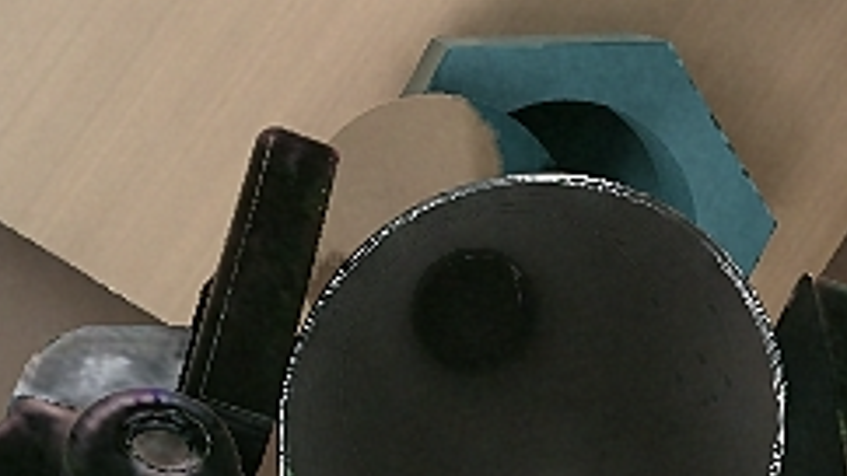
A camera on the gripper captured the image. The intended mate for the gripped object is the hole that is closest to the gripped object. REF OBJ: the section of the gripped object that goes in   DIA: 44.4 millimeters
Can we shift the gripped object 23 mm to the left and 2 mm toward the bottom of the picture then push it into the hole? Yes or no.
No. That move goes the wrong way. Shift the gripped object 23 mm to the right and 2 mm toward the bottom of the picture. Then slide it straight in.
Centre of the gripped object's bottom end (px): [432, 233]
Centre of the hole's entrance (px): [564, 235]
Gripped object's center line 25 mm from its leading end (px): [447, 260]
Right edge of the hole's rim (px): [696, 231]
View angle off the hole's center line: 13°
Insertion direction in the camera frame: [-0.17, -0.05, 0.98]
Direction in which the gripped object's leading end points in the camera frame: [-0.16, -0.05, 0.99]

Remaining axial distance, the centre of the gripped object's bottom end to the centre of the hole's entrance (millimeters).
Unclear when looking along the axis: probably 0 to 21 mm. A look from the side would help.
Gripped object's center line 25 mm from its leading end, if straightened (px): [448, 260]
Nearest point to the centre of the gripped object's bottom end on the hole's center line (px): [573, 243]
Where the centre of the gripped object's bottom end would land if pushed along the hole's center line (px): [428, 225]
